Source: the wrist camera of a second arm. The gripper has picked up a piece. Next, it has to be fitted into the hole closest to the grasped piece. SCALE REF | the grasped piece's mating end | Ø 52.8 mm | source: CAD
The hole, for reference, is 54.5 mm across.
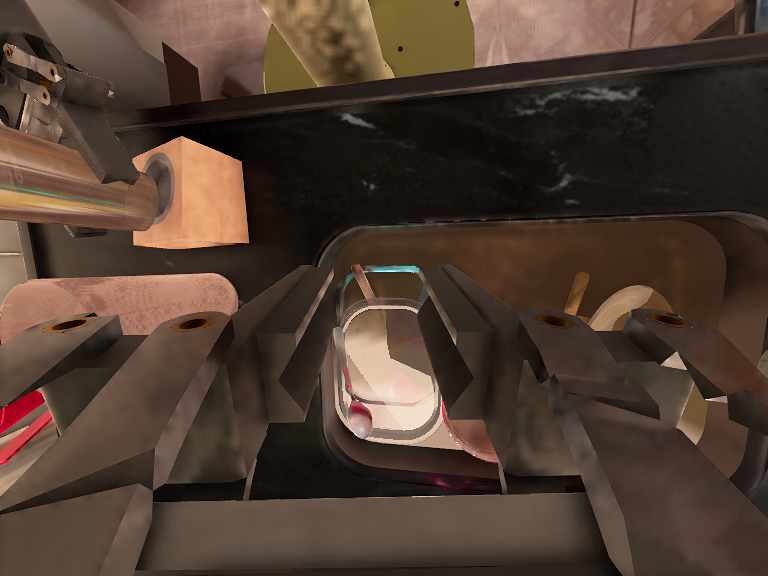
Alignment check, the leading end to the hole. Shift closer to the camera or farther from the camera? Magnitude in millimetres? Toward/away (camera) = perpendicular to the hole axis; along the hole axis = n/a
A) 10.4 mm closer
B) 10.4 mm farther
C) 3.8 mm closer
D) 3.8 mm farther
B
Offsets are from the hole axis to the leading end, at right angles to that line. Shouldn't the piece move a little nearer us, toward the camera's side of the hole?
No
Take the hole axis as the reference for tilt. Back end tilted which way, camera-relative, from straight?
Away from the camera.
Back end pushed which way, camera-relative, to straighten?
Toward the camera.
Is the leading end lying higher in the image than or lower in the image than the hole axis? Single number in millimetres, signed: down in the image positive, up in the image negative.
15.1
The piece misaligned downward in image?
Yes
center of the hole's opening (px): (155, 188)
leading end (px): (146, 203)
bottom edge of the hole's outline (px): (152, 217)
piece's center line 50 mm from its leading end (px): (66, 186)
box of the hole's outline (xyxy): [141, 159, 171, 217]
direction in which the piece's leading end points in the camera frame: [0.50, 0.00, 0.87]
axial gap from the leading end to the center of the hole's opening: 10.4 mm
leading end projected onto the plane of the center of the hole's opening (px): (159, 206)
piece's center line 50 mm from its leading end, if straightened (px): (67, 187)
